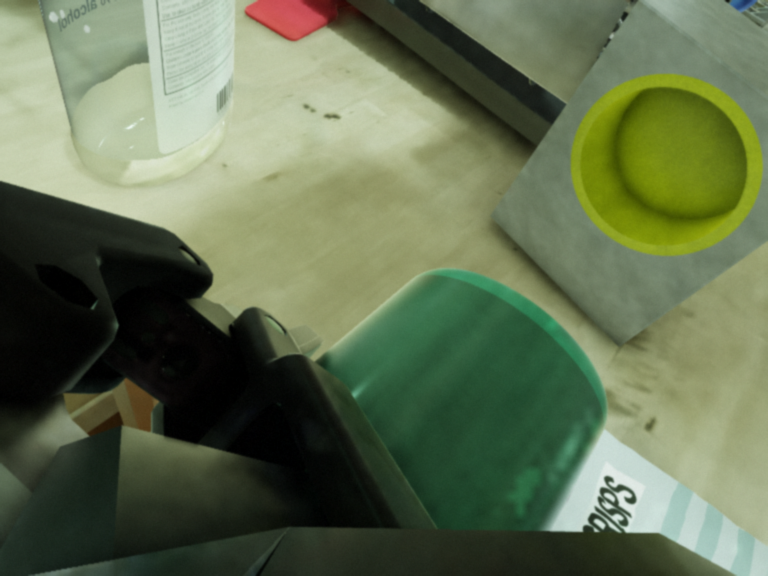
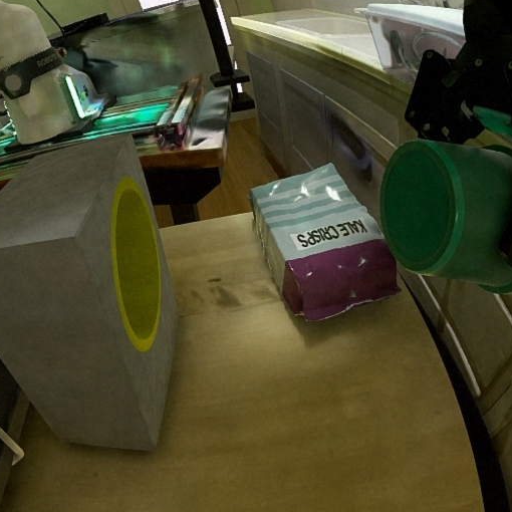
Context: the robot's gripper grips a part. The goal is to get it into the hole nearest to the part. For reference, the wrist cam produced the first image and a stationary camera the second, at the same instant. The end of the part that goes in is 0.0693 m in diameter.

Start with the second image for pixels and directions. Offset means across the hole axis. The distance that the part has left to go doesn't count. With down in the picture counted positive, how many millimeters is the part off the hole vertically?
-17 mm

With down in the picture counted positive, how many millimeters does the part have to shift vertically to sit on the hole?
17 mm

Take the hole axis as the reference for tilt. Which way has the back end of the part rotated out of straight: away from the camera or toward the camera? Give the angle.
Away from the camera, 14.9°

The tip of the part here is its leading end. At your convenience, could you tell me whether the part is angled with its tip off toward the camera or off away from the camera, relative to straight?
Toward

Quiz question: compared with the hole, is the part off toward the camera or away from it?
Away from it

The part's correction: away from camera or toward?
Toward the camera.

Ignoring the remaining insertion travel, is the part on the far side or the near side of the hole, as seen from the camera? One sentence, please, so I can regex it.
It is on the far side.

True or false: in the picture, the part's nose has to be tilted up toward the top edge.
False

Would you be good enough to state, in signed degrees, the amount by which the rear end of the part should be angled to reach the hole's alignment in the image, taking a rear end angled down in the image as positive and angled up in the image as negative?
-5.2°
